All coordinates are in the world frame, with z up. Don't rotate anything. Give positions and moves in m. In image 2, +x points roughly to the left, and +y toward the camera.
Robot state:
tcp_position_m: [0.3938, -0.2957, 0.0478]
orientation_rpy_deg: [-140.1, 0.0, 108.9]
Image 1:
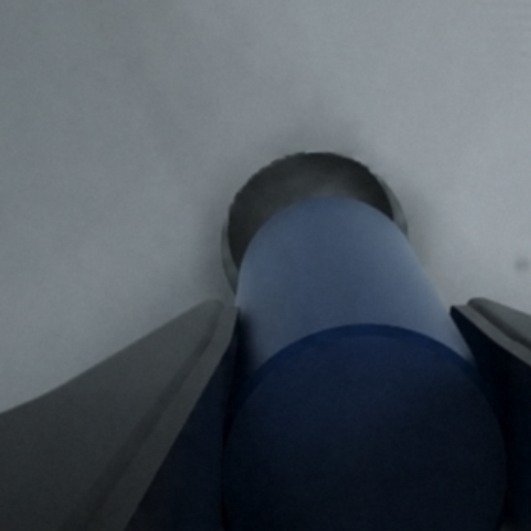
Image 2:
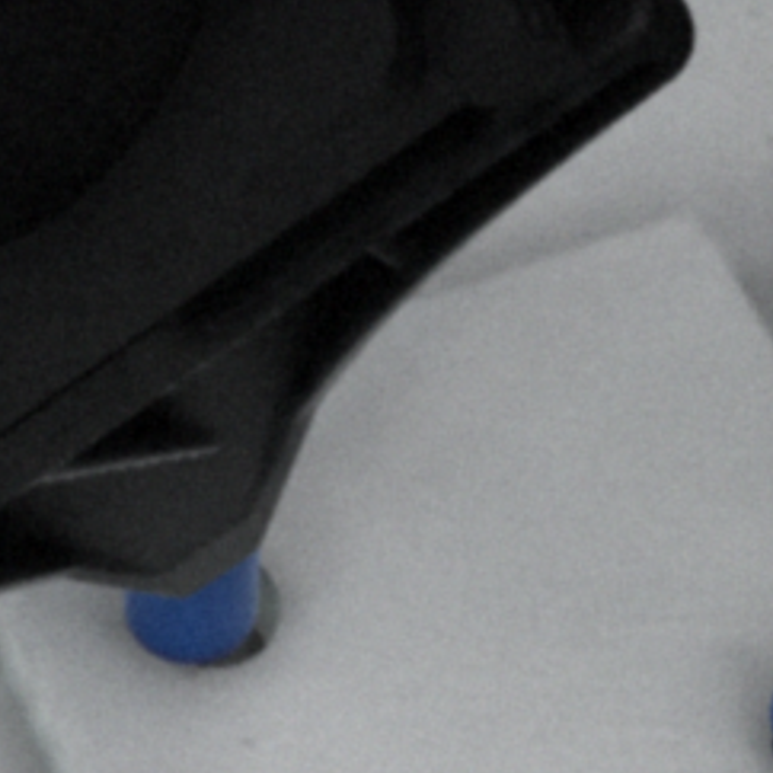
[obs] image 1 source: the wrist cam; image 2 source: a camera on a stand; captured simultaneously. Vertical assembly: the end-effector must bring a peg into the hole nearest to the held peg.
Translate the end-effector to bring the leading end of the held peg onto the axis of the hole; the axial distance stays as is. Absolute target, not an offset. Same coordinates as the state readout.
[0.3911, -0.2978, 0.0478]

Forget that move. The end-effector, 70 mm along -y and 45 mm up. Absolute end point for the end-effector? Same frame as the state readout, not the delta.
[0.3938, -0.3657, 0.0928]
